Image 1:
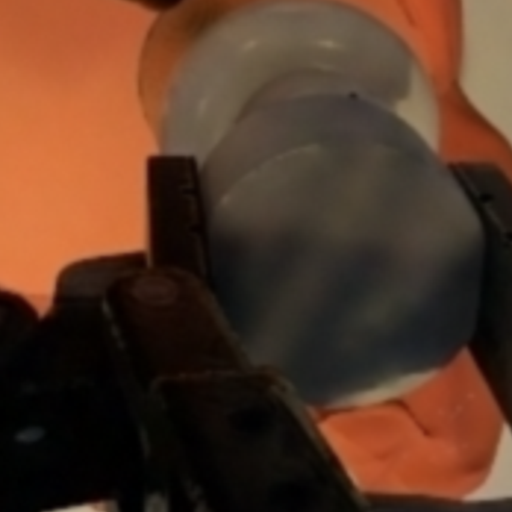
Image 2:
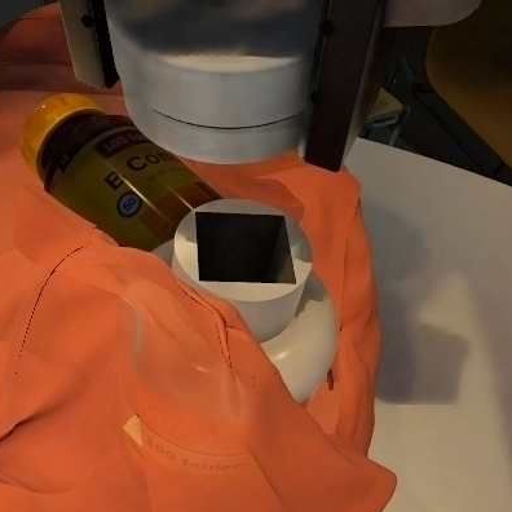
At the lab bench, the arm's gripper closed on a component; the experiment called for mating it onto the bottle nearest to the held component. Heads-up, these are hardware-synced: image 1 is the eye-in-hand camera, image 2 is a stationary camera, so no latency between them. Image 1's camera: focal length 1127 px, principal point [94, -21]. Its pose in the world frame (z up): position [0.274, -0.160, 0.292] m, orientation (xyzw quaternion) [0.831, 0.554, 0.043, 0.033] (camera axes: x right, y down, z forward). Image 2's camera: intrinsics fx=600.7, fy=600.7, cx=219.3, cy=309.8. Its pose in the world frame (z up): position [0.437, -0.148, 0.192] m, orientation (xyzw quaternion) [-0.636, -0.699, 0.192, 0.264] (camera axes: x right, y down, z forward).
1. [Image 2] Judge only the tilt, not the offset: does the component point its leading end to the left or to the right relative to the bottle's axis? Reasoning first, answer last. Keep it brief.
Leading end at [229, 87]
10 mm back along its center line: [229, 38]
If it were straight, that would be at [237, 35]
The difference has a component of 6.6 px to the left
At about 5.9 px/mm, that's 6.6 / 5.9 = 1.1 mm
Its tail end leans asin(1.1 / 10) = 6° that way, so its leading end points to the right
Answer: Right
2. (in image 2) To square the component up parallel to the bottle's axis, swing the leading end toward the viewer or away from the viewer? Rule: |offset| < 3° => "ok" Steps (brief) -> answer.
If it were straight, the component would be seen about 58° from end-on
It's seen about 51° from end-on
Its tail end leans 58 - 51 = 7° toward the viewer, so its leading end points away from the viewer
Answer: Toward
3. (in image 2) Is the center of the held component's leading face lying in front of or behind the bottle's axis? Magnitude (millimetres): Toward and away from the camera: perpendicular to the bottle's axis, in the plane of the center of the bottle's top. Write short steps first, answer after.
Image 2: leading end at [229, 87], bottle at [244, 246]
Image 1: leading end at [318, 215], bottle at [330, 170]
Let g be the gap along the axis, d the offset away from image 2's camera, and s the offset to the right in image 2
s ≈ -8.9 mm
In image 2 it looks 27.5 mm out along the axis: 0.7 g + 0.71 d + 0.03 s = 27.5
In image 1 it looks 3.7 mm out along the axis: 0.35 g - 0.85 d + 0.39 s = 3.7
Solving: g = 34.0 mm, d = 5.6 mm
Answer: 5.6 mm behind
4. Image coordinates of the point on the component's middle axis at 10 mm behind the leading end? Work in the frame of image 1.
[330, 248]
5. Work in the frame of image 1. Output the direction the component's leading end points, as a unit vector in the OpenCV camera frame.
[0.03, -0.26, 0.97]
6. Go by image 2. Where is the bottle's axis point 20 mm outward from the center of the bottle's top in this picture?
[260, 175]
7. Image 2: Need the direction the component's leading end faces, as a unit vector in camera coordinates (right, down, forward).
[0.01, 0.52, 0.86]
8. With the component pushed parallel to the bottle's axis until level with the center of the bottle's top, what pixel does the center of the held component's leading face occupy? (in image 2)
[208, 221]
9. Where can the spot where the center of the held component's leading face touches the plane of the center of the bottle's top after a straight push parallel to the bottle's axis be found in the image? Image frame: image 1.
[274, 155]
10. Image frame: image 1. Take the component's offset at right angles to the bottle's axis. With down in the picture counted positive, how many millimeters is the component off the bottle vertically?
-2.8 mm
